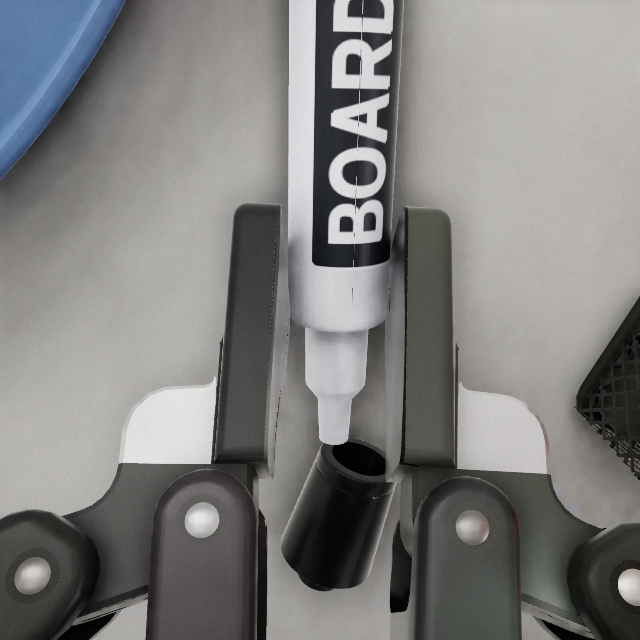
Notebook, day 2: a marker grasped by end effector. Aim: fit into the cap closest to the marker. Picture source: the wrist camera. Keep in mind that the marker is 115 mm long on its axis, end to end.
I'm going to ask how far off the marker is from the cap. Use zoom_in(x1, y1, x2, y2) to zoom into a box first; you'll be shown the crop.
zoom_in(230, 290, 480, 540)
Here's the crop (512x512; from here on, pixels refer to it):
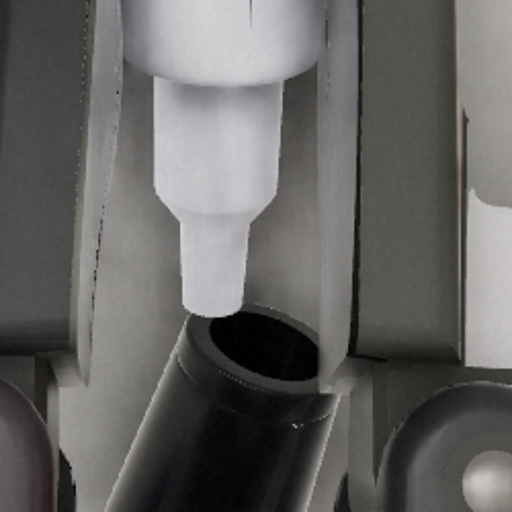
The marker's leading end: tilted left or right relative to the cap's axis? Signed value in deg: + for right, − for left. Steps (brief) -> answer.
Leading end at (212, 312)
20 mm back along its center line: (218, 100)
If it were straight, that would be at (281, 109)
The difference has a component of 62.8 px left
At about 11.97 px/mm, that's 62.8 / 11.97 = 5.2 mm
Its rear end leans asin(5.2 / 20) = 15° that way, so its leading end points right
Answer: +15
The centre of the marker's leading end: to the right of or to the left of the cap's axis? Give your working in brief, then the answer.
Leading end at (212, 312), cap at (266, 345)
Gap along the axis ≈ 3.2 mm
Pushed straight in, it lands at (201, 343)
Its miss has a component of 62.2 px left
Scale that way ≈ 11.16 px/mm
Offset = 62.2 / 11.16 = 5.6 mm
Answer: Left
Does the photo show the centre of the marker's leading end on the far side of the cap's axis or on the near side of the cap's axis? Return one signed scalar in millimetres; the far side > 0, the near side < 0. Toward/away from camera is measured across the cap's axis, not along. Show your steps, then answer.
Leading end at (212, 312), cap at (266, 345)
Gap along the axis ≈ 3.2 mm
Pushed straight in, it lands at (201, 343)
Its miss has a component of 21.1 px to the near side
Scale that way ≈ 5.41 px/mm
Offset = 21.1 / 5.41 = 3.9 mm
Answer: -3.9
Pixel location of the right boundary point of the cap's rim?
(324, 366)
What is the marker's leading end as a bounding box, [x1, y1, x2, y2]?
[182, 298, 241, 327]
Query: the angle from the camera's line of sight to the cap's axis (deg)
62°
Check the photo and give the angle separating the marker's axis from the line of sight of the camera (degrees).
61°
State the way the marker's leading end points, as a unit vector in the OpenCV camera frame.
[-0.02, 0.94, 0.33]
